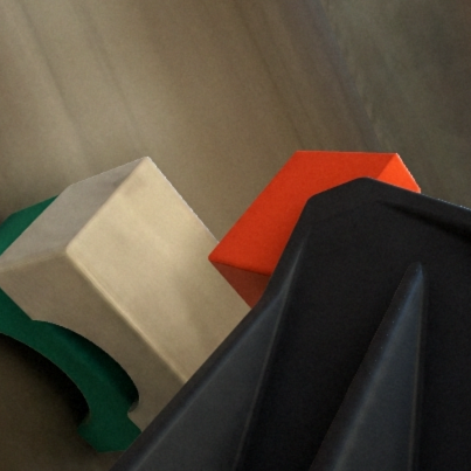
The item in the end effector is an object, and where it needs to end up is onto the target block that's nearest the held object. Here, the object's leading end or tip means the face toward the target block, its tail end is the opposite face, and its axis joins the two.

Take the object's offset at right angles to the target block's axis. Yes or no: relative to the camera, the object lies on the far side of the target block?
Yes
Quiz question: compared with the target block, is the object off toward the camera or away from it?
Away from it
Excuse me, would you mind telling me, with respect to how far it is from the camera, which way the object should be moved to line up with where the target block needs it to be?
Nearer the camera
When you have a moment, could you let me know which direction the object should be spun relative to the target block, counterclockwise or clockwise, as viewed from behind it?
Clockwise
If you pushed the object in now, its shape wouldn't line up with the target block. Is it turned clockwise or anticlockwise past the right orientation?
It's turned anticlockwise past it.
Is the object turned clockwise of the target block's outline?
No.
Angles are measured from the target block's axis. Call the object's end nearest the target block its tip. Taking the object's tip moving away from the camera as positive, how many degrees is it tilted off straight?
14°
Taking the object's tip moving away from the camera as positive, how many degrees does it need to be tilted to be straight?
-14°
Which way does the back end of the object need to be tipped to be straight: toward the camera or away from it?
The back end needs to be tipped away from the camera.
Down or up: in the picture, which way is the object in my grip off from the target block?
down
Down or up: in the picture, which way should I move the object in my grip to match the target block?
up
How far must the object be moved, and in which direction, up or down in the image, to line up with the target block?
5 mm up
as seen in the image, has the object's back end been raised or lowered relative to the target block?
it's been lowered.
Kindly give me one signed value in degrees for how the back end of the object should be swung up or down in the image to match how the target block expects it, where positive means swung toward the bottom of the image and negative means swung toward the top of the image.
-16°
